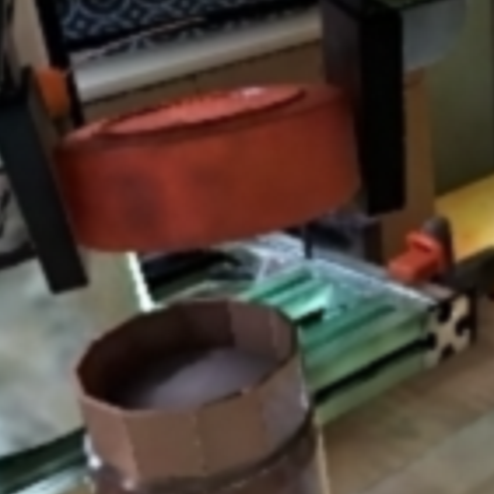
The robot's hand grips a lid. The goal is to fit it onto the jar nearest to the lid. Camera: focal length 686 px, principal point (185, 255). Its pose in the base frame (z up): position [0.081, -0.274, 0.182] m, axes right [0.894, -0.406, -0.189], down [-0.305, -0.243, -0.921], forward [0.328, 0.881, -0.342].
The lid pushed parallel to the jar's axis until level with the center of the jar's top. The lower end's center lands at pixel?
(238, 344)
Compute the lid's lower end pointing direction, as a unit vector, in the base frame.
[-0.02, -0.03, -1.00]
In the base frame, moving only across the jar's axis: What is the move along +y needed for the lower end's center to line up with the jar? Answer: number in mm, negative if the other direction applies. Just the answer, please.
7.4
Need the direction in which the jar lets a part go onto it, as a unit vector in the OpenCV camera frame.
[0.19, 0.92, 0.34]
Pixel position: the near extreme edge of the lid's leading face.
(228, 244)
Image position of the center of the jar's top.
(183, 347)
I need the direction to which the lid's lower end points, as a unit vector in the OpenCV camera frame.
[0.19, 0.93, 0.31]
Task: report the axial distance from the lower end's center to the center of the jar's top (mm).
31.5
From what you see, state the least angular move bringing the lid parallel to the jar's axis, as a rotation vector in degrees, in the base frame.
[2, -1, 0]
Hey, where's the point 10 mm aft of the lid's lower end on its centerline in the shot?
(202, 152)
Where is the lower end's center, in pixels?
(211, 202)
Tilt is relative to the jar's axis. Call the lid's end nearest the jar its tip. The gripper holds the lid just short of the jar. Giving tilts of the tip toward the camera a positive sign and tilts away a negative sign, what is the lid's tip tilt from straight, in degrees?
+2.1°
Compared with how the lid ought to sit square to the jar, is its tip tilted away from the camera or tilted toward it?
Toward it
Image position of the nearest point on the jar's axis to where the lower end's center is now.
(153, 209)
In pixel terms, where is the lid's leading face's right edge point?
(355, 174)
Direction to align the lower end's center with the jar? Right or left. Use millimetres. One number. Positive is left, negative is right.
11.4
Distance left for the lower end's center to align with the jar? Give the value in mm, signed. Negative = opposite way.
11.4
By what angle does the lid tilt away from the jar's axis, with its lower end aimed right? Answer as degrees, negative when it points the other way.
-0.3
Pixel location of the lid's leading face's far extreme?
(201, 174)
